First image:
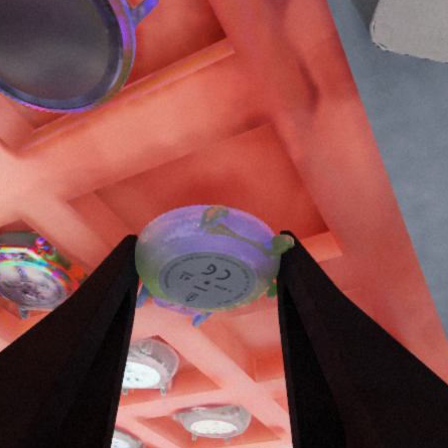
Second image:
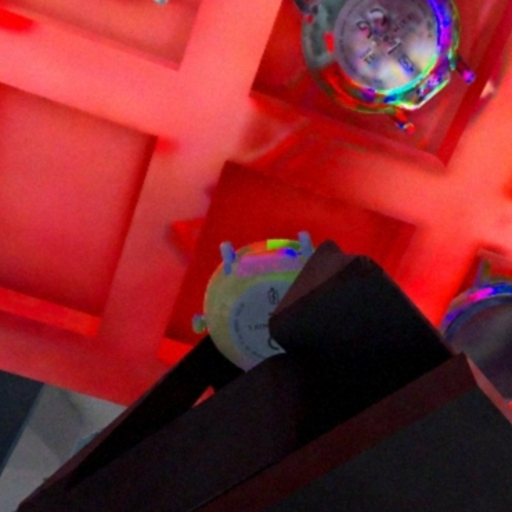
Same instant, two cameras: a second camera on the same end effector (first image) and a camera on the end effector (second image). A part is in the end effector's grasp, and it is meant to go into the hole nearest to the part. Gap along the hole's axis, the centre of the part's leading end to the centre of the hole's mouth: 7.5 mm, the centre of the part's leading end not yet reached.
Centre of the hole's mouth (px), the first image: (209, 229)
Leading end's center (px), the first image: (208, 250)
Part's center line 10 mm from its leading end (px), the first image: (207, 278)
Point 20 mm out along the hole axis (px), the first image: (203, 284)
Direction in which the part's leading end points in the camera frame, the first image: [-0.01, -0.64, 0.77]
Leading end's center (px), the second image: (279, 304)
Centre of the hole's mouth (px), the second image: (281, 293)
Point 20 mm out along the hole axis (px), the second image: (283, 328)
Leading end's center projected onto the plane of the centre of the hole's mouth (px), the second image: (279, 292)
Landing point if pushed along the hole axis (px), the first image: (210, 231)
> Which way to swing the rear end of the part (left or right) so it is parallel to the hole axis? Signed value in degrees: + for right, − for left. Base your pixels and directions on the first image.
-3.3
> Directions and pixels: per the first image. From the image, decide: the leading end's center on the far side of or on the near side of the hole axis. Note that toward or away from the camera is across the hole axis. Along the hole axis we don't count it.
Far side
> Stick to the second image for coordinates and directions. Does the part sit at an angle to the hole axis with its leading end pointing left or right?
Right
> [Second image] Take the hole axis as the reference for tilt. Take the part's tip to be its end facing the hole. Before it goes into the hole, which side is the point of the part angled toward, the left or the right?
It's angled toward the right.
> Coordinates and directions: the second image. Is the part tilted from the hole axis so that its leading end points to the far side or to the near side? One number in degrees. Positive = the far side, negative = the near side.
-1.4
